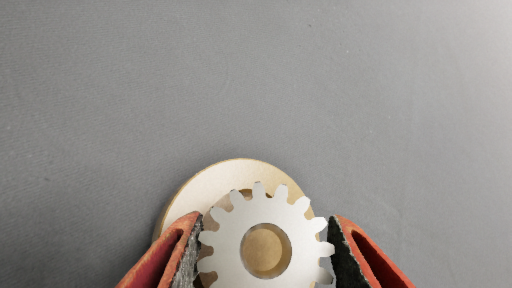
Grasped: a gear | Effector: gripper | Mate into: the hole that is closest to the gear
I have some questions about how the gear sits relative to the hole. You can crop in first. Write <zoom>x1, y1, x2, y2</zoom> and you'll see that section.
<zoom>120, 58, 350, 288</zoom>
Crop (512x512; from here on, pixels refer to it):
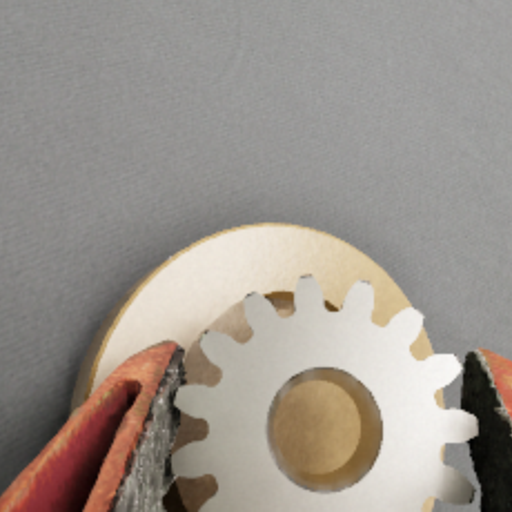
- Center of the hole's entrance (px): (290, 417)
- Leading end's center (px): (317, 425)
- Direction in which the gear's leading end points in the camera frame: [-0.02, 0.36, 0.93]
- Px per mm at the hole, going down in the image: 5.6
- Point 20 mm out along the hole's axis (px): (344, 424)
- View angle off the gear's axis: 2°
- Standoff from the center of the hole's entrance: 11 mm
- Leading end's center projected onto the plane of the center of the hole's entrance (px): (290, 421)
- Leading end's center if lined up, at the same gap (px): (316, 420)
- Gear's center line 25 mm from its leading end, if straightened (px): (402, 439)
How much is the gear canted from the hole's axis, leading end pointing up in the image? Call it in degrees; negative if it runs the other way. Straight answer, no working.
0
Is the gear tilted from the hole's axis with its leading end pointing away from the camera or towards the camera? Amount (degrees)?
Away, 26°
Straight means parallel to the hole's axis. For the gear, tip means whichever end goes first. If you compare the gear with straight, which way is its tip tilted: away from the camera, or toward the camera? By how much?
Away from the camera, 26 degrees
